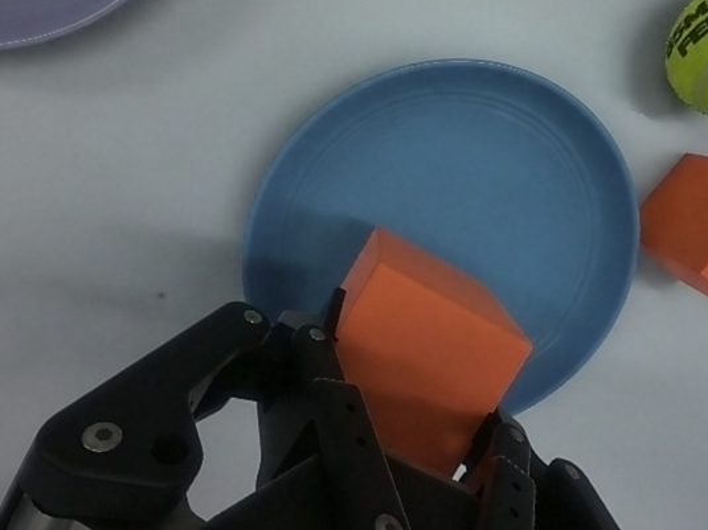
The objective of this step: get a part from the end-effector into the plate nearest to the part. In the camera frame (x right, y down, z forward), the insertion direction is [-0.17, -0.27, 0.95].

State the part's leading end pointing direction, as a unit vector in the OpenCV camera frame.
[-0.12, -0.12, 0.99]
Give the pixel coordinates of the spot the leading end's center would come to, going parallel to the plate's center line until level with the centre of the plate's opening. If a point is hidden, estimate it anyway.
(396, 300)
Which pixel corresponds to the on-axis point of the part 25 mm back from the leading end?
(403, 334)
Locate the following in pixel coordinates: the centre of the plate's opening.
(456, 271)
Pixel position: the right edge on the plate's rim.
(632, 200)
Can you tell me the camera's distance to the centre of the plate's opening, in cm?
21.2 cm
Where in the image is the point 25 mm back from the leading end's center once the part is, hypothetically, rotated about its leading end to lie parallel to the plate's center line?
(406, 343)
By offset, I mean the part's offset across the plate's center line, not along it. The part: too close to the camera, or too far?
Too far
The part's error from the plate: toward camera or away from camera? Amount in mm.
Away from camera, 2.2 mm.
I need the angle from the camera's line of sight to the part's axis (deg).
22
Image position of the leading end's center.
(399, 312)
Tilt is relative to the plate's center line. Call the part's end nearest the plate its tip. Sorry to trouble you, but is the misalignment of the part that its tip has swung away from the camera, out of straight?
Yes
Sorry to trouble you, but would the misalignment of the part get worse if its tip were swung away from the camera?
Yes
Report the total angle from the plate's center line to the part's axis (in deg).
10
